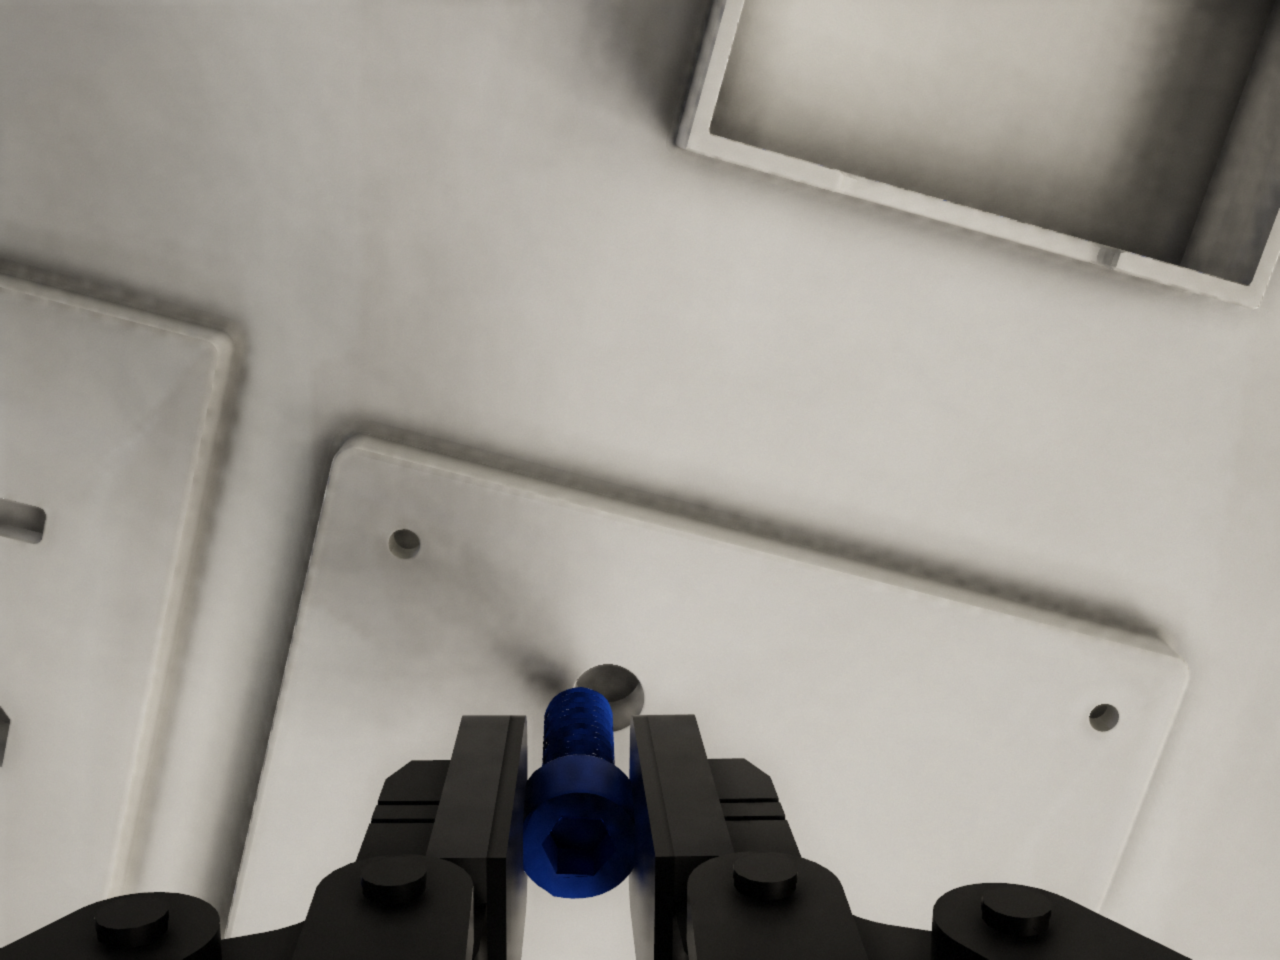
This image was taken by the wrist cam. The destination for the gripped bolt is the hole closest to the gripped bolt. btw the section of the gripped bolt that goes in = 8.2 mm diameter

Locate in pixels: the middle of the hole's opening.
[607, 698]

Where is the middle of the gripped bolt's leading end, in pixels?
[578, 716]

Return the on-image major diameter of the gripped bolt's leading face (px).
69

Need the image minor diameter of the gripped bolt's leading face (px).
61

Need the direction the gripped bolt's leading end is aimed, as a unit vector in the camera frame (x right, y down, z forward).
[-0.04, -0.32, 0.95]

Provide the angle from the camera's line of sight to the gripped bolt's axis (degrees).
28

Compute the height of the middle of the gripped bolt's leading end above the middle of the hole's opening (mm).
5.6

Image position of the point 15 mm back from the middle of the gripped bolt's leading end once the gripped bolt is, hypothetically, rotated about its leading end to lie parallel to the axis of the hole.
[576, 771]

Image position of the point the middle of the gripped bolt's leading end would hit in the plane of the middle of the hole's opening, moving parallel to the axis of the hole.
[579, 698]

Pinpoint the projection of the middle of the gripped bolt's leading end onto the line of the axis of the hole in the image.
[607, 716]

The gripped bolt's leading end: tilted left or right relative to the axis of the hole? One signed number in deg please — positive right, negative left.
-1

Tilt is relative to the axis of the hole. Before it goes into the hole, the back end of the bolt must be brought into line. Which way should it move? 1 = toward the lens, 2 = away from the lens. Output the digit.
1

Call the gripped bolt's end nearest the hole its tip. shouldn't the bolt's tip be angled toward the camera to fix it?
no

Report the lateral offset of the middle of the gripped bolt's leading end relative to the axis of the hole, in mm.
3.5
